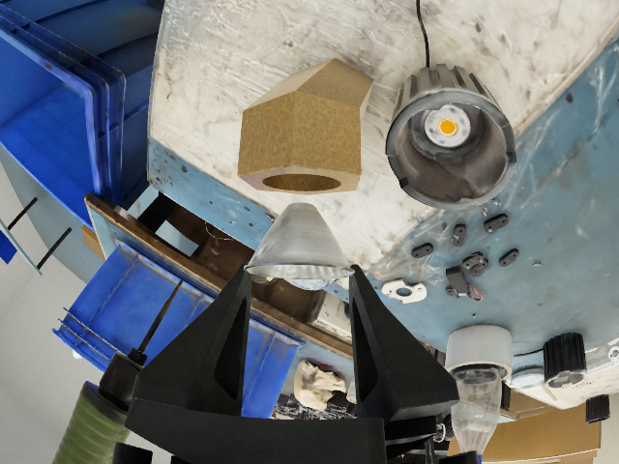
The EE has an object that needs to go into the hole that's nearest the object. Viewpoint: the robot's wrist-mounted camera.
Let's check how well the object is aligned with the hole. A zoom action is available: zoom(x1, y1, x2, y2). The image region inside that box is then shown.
zoom(220, 120, 380, 280)
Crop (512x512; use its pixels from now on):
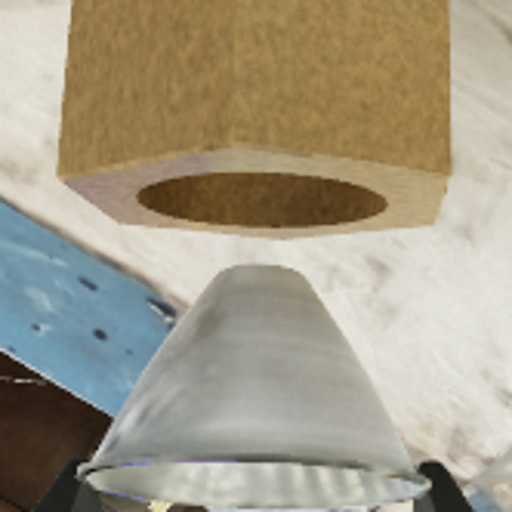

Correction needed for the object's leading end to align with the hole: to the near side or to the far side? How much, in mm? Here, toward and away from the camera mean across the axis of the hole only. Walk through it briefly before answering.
Leading end at x=261, y=280, hole at x=262, y=203
Gap along the axis ≈ 11.3 mm
Pushed straight in, it lands at x=263, y=205
Its miss has a component of 2.3 px to the far side
Scale that way ≈ 1.45 px/mm
Offset = 2.3 / 1.45 = 1.6 mm
Answer: near side, 1.6 mm

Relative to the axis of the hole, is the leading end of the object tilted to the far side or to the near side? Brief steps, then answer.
If it were straight, the object would be seen about 82° from end-on
It's seen about 70° from end-on
Its tail end leans 82 - 70 = 12° to the near side, so its leading end points to the far side
Answer: far side

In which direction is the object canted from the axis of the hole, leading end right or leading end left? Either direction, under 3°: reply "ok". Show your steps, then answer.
Leading end at x=261, y=280
30 mm back along its center line: x=253, y=482
If it were straight, that would be at x=255, y=484
The difference has a component of 2.0 px left
At about 6.99 px/mm, that's 2.0 / 6.99 = 0.3 mm
Its tail end leans asin(0.3 / 30) = 1° that way, so its leading end points right
Answer: ok

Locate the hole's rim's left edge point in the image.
x=136, y=200

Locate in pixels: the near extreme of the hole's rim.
x=263, y=172

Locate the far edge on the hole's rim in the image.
x=261, y=227

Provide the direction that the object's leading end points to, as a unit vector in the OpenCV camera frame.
[0.03, -0.96, 0.27]

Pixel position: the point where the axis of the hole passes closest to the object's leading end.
x=259, y=278
